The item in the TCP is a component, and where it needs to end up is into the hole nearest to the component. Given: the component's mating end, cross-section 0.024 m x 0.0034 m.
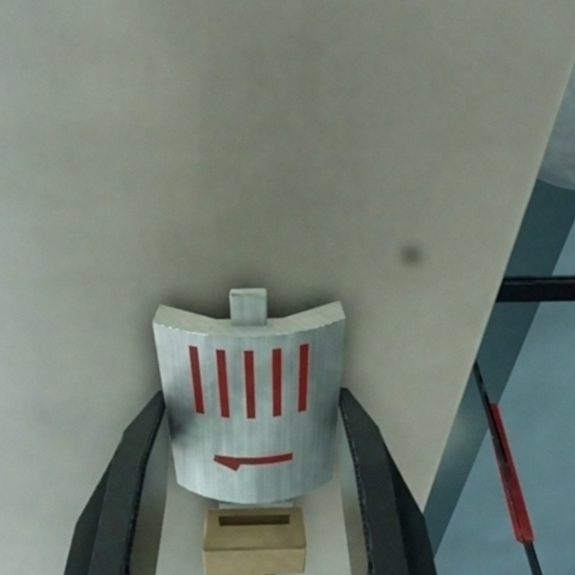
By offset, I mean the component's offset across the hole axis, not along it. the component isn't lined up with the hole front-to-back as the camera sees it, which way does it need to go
back, away from the camera
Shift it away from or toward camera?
Away
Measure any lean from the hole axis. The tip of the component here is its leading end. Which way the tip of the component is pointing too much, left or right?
It points too much to the right.
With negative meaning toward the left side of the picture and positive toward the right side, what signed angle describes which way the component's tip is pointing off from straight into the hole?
+2°
